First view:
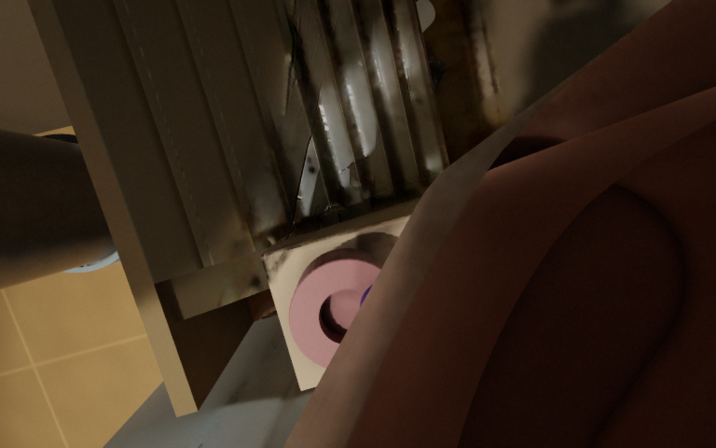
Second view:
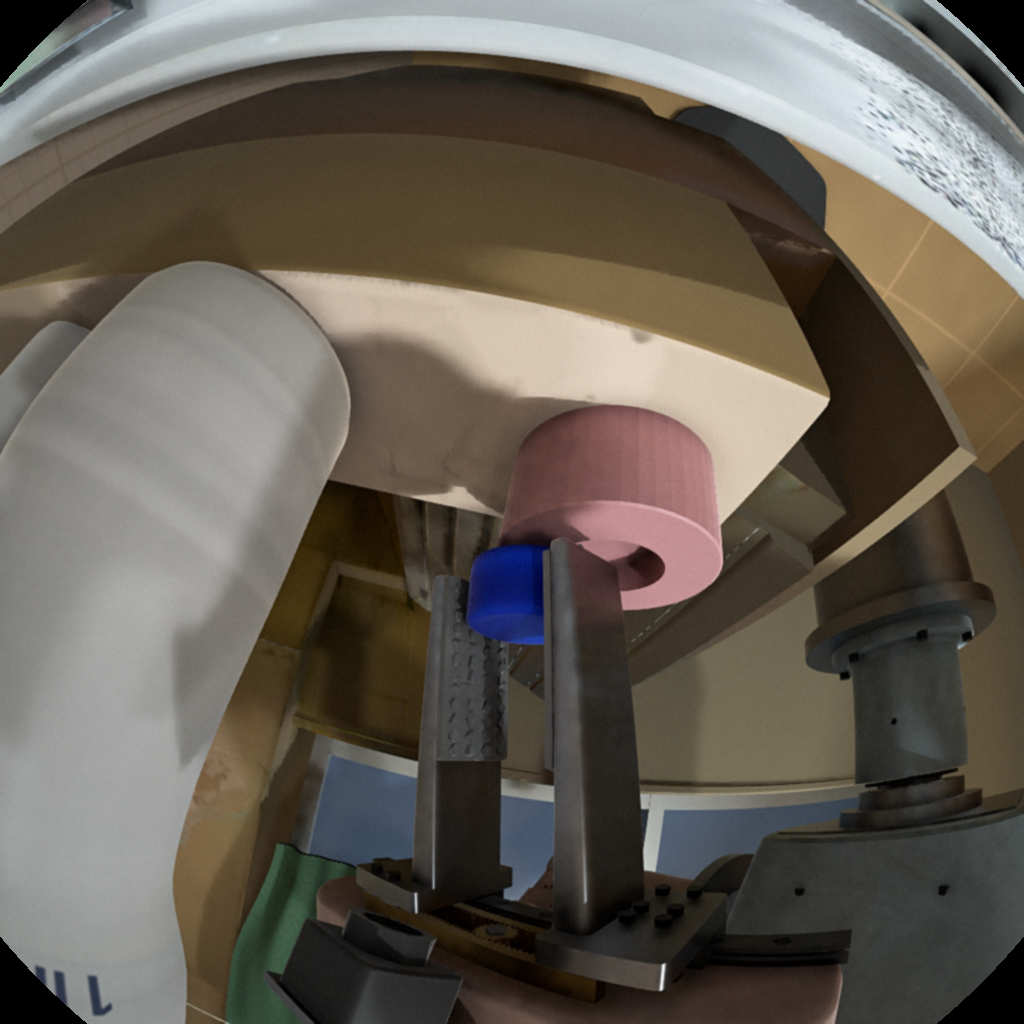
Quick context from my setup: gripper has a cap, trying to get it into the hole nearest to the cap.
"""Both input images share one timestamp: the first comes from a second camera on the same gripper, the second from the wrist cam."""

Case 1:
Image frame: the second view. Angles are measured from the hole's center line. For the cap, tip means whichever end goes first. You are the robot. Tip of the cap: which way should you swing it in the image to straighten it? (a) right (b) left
a

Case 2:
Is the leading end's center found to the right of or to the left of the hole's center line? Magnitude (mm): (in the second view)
left, 22 mm

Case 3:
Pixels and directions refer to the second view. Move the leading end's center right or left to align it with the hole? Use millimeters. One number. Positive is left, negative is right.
-22

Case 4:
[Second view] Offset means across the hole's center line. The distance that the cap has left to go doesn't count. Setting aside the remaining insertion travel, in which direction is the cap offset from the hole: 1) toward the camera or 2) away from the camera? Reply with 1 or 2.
1

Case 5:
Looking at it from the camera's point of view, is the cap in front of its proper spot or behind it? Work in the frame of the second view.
front
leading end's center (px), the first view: (388, 308)
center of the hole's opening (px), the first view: (348, 316)
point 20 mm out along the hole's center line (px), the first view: (349, 333)
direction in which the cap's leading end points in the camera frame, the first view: [0.02, -0.12, 0.99]
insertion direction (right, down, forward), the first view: [-0.08, -0.10, 0.99]
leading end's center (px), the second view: (528, 571)
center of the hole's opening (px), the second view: (609, 568)
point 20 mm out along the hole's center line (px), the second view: (603, 635)
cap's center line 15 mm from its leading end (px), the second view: (525, 623)
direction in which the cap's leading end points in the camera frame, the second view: [0.07, -0.85, 0.52]
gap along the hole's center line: 5 mm
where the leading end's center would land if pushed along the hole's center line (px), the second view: (531, 553)
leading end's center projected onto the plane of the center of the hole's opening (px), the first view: (386, 304)

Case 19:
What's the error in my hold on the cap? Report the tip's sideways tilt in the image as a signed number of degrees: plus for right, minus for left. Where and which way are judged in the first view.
6°

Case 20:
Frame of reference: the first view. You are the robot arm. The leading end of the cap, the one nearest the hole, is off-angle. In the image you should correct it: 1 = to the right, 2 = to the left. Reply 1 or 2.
2
